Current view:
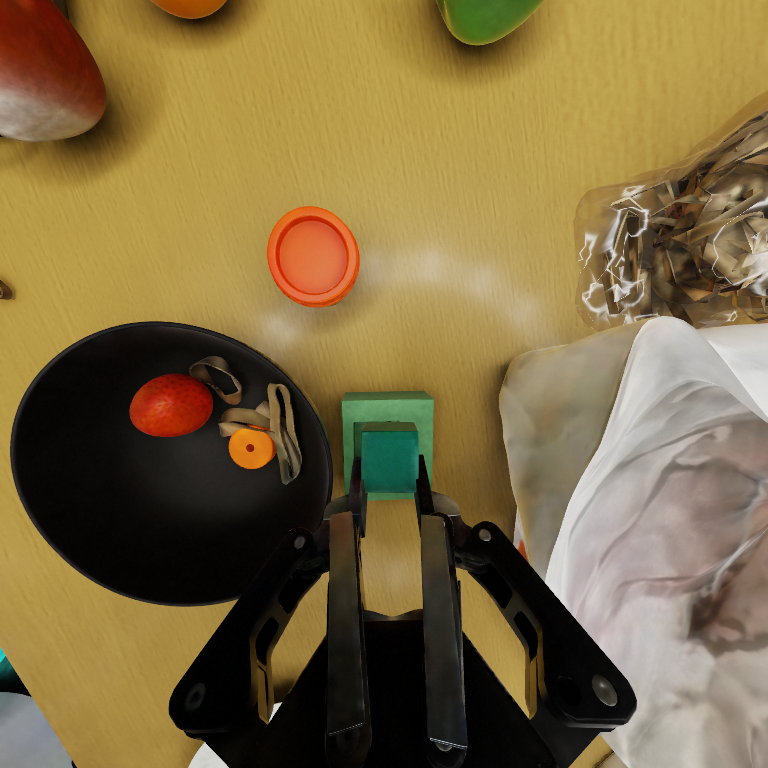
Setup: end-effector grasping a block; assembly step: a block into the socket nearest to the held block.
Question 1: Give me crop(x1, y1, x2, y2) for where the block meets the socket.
crop(310, 390, 460, 540)
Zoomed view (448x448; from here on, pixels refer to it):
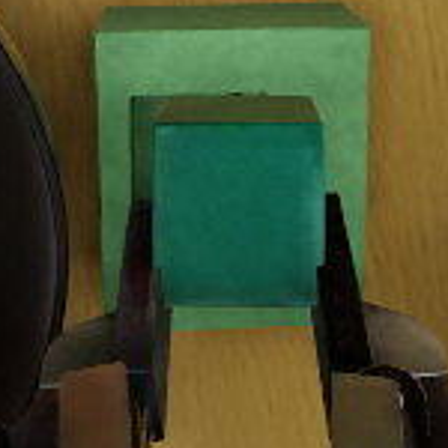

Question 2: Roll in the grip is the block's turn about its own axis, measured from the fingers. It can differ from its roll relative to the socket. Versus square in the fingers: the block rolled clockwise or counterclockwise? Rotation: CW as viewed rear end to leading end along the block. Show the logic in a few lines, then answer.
Across its leading end, its midline runs from (166, 174) to (312, 175)
Square in the fingers, that would run from (167, 177) to (312, 172)
So it's rolled about 3° clockwise
=> Clockwise

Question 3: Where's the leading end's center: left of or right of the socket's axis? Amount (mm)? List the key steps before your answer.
Leading end at (239, 175), socket at (199, 166)
Gap along the axis ≈ 24.1 mm
Pushed straight in, it lands at (230, 134)
Its miss has a component of 35.6 px right
Scale that way ≈ 4.15 px/mm
Offset = 35.6 / 4.15 = 8.6 mm
=> 8.6 mm right

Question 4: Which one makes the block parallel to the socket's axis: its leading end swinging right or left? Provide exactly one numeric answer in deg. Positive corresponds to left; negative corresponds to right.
6

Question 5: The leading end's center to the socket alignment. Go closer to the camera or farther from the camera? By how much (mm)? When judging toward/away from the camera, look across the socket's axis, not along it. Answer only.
6.7 mm farther

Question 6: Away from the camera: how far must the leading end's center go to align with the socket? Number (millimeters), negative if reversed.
6.7

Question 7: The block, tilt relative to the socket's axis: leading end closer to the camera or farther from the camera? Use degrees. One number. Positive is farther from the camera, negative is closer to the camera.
6

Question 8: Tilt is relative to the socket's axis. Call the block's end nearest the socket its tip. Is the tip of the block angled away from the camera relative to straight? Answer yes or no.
yes

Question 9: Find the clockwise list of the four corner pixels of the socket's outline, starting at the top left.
(127, 95), (268, 91), (268, 234), (131, 240)

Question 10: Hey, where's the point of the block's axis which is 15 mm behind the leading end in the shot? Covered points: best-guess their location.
(237, 199)

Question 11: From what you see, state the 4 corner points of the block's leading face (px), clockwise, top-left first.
(166, 93), (313, 94), (312, 255), (167, 253)

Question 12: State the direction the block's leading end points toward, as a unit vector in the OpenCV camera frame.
[0.05, -0.07, 1.00]

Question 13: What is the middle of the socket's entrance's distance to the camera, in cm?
19.4 cm

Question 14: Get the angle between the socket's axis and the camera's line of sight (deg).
23
